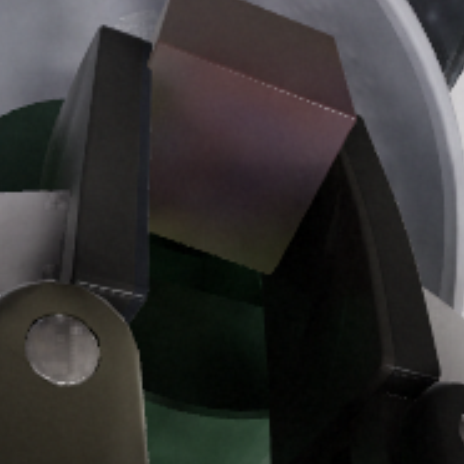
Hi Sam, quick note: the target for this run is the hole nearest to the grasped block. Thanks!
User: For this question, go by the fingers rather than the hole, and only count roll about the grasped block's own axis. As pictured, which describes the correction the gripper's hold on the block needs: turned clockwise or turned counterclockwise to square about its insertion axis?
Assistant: It needs to be turned counterclockwise.
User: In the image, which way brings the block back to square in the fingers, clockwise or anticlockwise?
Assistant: anticlockwise
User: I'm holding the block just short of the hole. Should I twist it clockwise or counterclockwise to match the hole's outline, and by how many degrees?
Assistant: Counterclockwise, 10 degrees.
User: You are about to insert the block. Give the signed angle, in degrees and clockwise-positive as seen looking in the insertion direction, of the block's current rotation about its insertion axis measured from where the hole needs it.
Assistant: +10°
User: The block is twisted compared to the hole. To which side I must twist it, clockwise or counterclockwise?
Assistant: Counterclockwise
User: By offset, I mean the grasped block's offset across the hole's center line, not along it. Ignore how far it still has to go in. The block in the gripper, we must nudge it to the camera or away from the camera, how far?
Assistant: Away from the camera, 2 mm.
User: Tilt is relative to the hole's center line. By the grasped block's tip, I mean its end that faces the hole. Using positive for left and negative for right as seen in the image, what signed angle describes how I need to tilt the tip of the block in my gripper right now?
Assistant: 3°
